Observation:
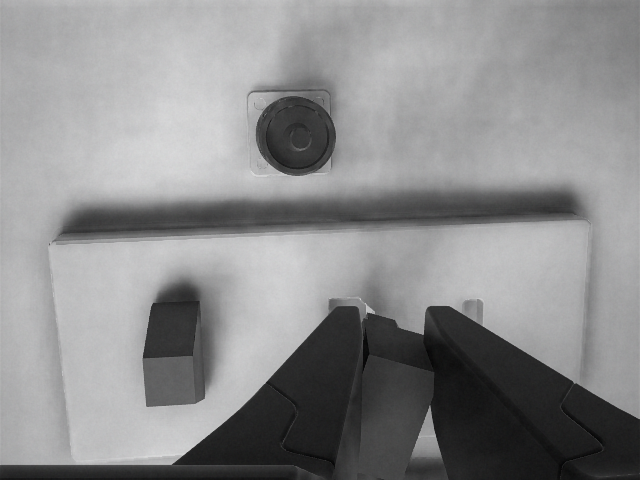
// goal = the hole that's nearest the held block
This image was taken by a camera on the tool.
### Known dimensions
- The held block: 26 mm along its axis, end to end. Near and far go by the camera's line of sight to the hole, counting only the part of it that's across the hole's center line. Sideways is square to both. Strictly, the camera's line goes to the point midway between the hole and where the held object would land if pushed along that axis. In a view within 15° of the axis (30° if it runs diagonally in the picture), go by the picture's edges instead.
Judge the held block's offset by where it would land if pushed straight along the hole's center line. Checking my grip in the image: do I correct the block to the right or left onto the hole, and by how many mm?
Left, 3.0 mm

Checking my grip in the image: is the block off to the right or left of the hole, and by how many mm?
Right, 3.0 mm

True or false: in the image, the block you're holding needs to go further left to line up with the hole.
True

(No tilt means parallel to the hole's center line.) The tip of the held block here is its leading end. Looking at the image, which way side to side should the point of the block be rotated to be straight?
Left

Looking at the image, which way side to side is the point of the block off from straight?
Right

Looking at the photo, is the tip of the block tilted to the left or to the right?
To the right.
